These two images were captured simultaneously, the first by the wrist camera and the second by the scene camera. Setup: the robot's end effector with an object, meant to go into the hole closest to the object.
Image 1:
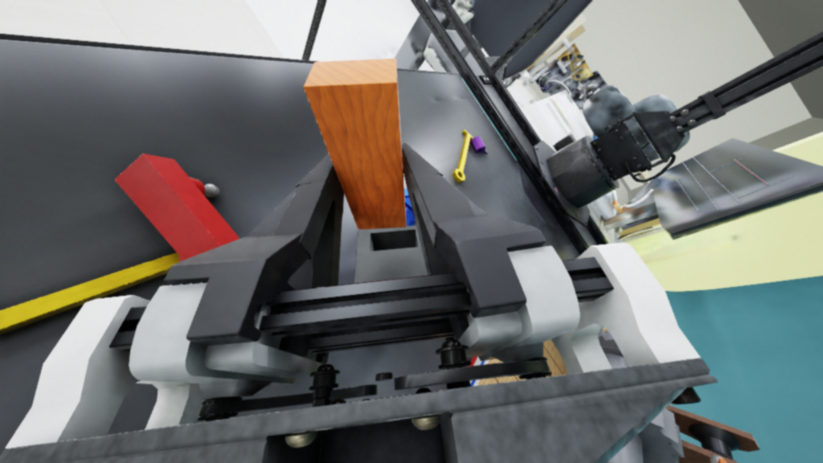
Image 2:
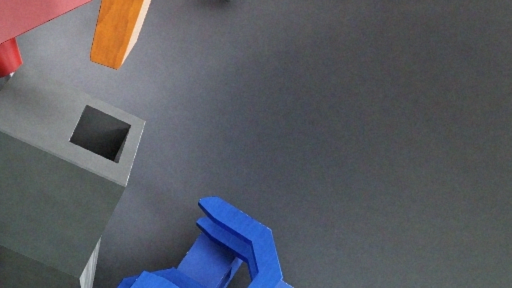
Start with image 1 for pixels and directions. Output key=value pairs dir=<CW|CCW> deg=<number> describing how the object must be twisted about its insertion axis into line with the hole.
dir=CCW deg=3
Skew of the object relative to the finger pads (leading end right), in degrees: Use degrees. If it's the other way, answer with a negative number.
0
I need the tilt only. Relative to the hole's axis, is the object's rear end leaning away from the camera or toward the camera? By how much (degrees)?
9° toward
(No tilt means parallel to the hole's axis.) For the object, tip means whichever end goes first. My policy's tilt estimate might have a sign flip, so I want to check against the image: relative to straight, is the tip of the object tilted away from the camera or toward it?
The tip is tilted away from the camera.
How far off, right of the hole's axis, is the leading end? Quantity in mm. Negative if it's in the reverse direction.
-5.8
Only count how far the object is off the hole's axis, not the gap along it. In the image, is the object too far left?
Yes
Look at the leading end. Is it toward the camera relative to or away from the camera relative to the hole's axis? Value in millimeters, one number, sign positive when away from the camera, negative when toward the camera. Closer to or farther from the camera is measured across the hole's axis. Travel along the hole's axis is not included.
-7.7
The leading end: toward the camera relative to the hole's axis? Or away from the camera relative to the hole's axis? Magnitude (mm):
7.7 mm toward
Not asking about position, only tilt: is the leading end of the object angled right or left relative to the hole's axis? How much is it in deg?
1° right
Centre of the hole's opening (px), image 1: (393, 239)
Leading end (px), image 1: (382, 222)
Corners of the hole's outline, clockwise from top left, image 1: (370, 233), (415, 229), (418, 246), (369, 251)
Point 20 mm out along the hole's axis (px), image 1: (391, 220)
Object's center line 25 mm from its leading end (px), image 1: (377, 195)
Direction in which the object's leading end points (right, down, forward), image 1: [0.02, 0.57, 0.82]
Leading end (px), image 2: (112, 52)
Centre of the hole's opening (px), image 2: (101, 132)
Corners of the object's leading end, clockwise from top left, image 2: (106, 36), (134, 45), (119, 70), (88, 60)
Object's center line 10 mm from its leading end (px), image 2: (120, 25)
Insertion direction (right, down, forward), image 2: [-0.45, 0.82, 0.35]
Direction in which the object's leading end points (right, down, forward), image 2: [-0.32, 0.88, 0.36]
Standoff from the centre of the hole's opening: 26.1 mm
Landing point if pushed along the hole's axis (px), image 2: (82, 117)
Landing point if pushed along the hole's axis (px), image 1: (386, 248)
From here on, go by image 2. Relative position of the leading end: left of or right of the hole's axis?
Left
